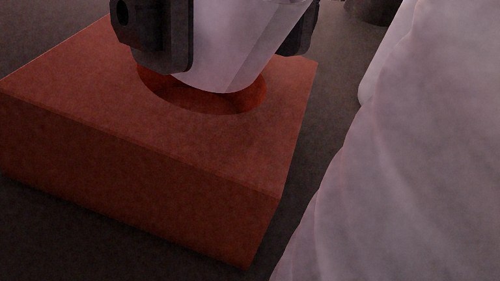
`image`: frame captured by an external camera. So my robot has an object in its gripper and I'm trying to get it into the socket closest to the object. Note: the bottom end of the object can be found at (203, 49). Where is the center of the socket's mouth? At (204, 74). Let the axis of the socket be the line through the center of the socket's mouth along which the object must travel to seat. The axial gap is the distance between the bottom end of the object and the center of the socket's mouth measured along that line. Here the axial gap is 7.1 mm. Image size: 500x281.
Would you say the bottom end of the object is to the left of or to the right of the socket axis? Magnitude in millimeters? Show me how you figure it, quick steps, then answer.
Lower end at (203, 49), socket at (204, 74)
Gap along the axis ≈ 7.1 mm
Pushed straight in, it lands at (199, 68)
Its miss has a component of 5.6 px left
Scale that way ≈ 2.97 px/mm
Offset = 5.6 / 2.97 = 1.9 mm
=> 1.9 mm left
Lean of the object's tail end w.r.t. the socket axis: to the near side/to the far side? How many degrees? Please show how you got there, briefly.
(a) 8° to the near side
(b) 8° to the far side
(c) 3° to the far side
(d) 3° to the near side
If it were straight, the object would be seen about 62° from end-on
It's seen about 54° from end-on
Its tail end leans 62 - 54 = 8° to the near side, so its lower end points to the far side
=> a
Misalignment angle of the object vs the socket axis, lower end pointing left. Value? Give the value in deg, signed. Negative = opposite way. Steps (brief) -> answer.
Lower end at (203, 49)
10 mm back along its center line: (214, 26)
If it were straight, that would be at (209, 22)
The difference has a component of 5.3 px right
At about 3.19 px/mm, that's 5.3 / 3.19 = 1.7 mm
Its tail end leans asin(1.7 / 10) = 10° that way, so its lower end points left
=> 10
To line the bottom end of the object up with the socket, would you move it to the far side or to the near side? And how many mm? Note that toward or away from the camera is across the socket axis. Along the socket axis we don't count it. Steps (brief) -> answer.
Lower end at (203, 49), socket at (204, 74)
Gap along the axis ≈ 7.1 mm
Pushed straight in, it lands at (199, 68)
Its miss has a component of 4.8 px to the far side
Scale that way ≈ 1.5 px/mm
Offset = 4.8 / 1.5 = 3.2 mm
=> 3.2 mm to the near side
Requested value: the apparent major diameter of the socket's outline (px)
133
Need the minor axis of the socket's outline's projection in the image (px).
68
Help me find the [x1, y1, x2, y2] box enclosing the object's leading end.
[144, 10, 257, 94]
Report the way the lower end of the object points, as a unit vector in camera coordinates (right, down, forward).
[-0.41, 0.60, 0.69]
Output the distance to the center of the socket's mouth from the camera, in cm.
14.2 cm
